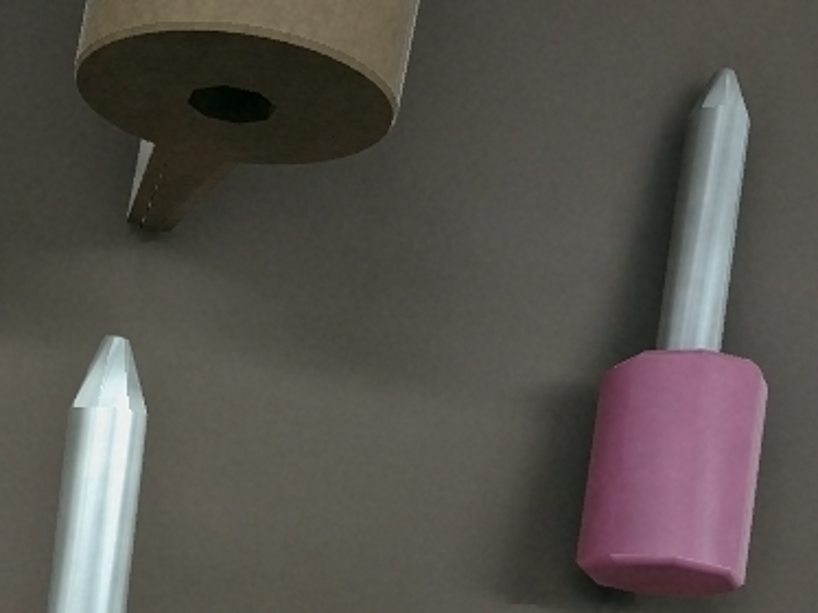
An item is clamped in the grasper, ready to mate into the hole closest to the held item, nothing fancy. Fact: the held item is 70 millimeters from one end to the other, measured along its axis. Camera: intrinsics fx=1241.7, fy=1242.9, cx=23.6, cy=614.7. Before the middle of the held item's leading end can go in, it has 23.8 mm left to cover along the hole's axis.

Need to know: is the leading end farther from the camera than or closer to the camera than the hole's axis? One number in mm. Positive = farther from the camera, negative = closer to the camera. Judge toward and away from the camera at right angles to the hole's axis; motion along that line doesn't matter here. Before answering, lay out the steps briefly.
Leading end at (115, 337), hole at (231, 105)
Gap along the axis ≈ 23.8 mm
Pushed straight in, it lands at (163, 81)
Its miss has a component of 12.7 px closer to the camera
Scale that way ≈ 4.36 px/mm
Offset = 12.7 / 4.36 = 2.9 mm
So: -2.9
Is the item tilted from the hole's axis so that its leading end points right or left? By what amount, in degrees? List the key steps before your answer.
Leading end at (115, 337)
20 mm back along its center line: (92, 551)
If it were straight, that would be at (76, 549)
The difference has a component of 16.3 px right
At about 10.71 px/mm, that's 16.3 / 10.71 = 1.5 mm
Its rear end leans asin(1.5 / 20) = 4° that way, so its leading end points left
So: Left, 4 degrees
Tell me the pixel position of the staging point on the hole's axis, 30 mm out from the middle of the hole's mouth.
(172, 419)
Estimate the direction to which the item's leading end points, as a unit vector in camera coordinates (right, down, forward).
[0.11, -0.99, -0.04]
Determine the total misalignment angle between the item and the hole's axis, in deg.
4 degrees
